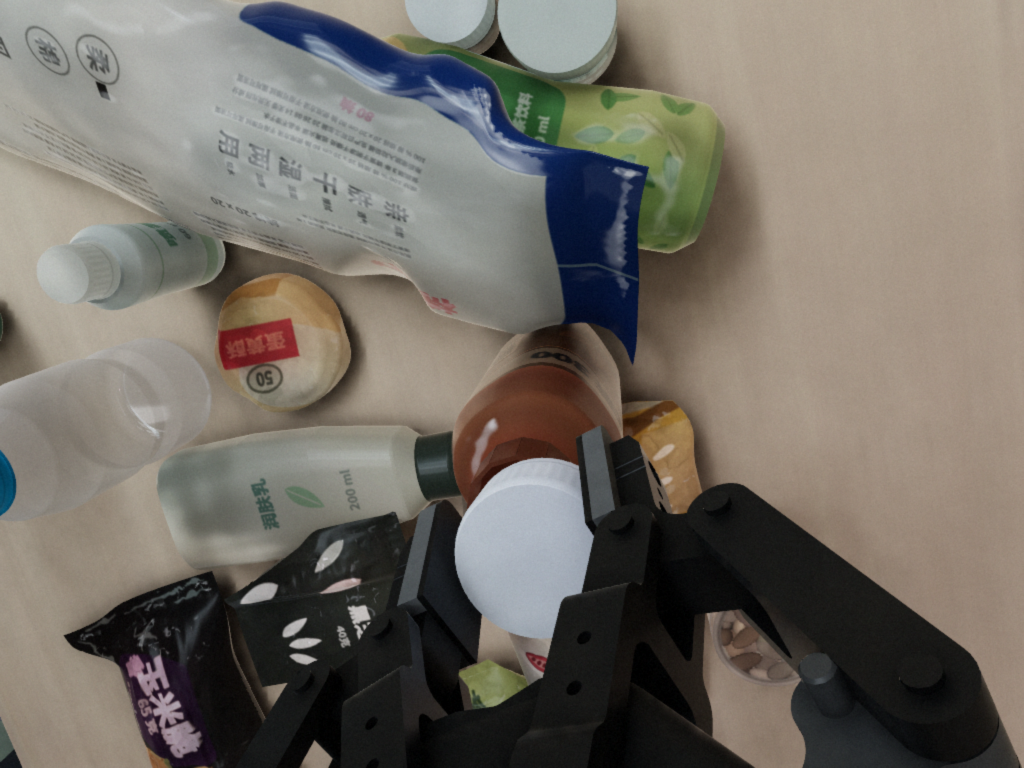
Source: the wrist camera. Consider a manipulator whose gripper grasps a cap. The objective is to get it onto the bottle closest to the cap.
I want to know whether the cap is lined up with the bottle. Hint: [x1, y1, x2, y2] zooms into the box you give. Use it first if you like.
[410, 300, 780, 670]
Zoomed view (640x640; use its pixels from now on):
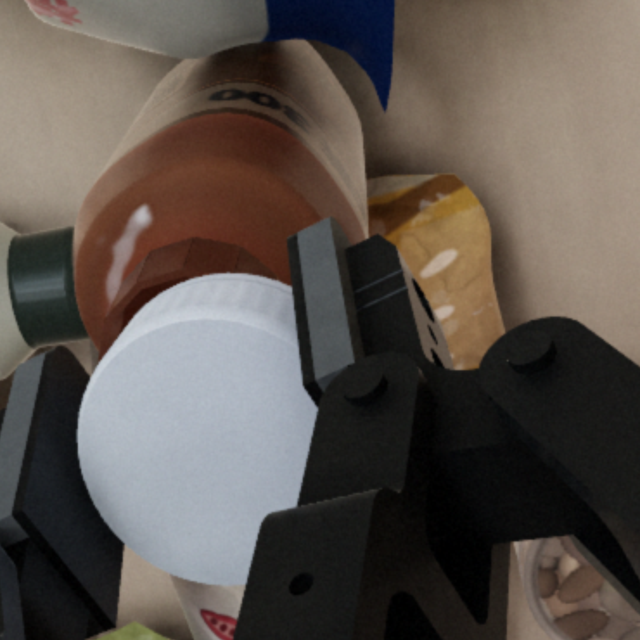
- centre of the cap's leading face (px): (238, 398)
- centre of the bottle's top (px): (192, 359)
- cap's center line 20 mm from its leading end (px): (216, 452)
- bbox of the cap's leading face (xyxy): [110, 270, 371, 523]
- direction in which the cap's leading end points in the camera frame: [0.19, -0.17, 0.97]
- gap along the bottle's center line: 33.6 mm
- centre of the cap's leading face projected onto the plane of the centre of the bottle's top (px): (254, 313)
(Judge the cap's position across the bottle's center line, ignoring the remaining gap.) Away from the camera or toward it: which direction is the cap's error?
Toward the camera.
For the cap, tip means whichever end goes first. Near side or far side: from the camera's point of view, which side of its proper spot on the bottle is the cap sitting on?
Near side
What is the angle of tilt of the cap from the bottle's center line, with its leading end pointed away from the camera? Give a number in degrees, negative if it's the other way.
4
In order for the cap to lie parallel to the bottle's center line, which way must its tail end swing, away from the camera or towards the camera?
away
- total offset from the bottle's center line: 14.0 mm
